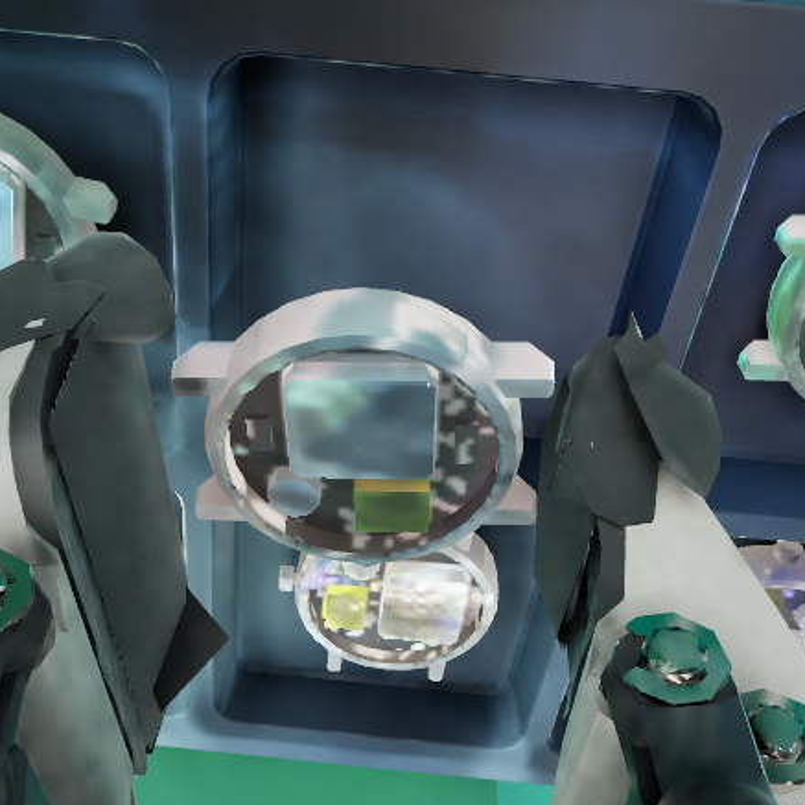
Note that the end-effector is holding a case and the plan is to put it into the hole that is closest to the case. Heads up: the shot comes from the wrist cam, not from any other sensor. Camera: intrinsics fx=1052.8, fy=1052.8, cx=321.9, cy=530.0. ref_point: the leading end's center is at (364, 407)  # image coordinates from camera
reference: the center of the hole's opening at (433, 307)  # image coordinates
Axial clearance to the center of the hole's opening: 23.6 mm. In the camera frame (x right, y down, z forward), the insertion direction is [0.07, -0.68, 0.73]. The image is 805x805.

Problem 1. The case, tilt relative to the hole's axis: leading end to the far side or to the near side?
Near side
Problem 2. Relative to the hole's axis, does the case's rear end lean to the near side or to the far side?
Far side
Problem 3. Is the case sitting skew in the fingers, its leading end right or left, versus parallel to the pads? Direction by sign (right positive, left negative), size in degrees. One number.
1
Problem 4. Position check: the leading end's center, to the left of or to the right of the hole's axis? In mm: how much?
Left, 8.4 mm
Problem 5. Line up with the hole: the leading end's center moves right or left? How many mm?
Right, 8.4 mm
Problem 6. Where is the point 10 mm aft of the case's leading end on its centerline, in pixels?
(361, 463)
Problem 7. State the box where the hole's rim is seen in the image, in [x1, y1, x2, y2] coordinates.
[209, 50, 732, 500]
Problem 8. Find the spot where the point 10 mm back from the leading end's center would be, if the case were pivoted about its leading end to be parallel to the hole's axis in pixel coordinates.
(361, 459)
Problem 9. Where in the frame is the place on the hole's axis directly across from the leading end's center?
(434, 409)
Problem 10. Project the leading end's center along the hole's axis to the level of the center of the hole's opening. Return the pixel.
(372, 306)
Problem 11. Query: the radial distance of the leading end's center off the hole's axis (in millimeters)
8.4 mm
